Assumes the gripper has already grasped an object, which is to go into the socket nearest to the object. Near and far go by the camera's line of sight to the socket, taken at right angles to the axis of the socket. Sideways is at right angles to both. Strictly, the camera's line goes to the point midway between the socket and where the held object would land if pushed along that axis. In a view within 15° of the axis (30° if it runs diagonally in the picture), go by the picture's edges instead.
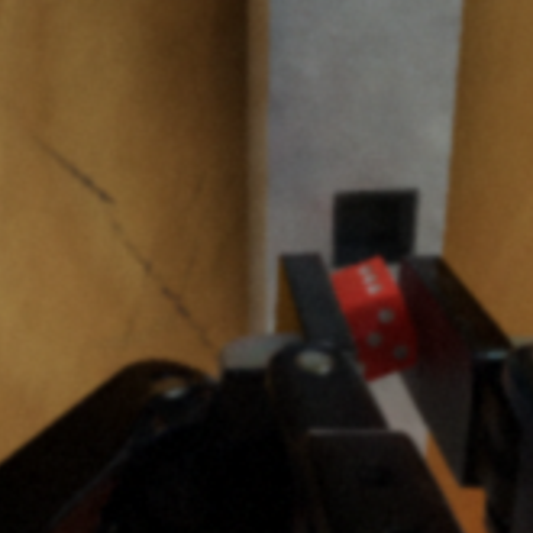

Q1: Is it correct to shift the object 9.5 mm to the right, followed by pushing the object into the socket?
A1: Not yet. Swing the object's rear end 5° further from the camera, pivoting on its leading end. Turn it 21° clockwise, as seen from its rear end. Then make that move, and guide it straight in.
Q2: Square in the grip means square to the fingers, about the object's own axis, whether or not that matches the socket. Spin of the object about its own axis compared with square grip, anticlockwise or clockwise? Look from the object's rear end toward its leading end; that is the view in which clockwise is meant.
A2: Anticlockwise
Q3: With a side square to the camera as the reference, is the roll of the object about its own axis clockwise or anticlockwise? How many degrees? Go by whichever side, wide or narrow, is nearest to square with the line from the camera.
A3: 1° clockwise
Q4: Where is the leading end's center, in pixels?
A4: (355, 302)
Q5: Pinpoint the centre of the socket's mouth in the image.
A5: (374, 229)
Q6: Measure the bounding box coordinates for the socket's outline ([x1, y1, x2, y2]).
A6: [335, 191, 415, 265]
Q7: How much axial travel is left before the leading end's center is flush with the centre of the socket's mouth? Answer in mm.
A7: 20.2 mm
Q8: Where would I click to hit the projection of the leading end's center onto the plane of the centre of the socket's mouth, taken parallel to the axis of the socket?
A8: (330, 250)
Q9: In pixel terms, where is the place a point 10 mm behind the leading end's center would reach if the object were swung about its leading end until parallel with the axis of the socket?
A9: (370, 333)
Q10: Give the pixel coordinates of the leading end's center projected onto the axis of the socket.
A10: (404, 279)
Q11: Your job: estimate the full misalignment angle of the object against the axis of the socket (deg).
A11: 5
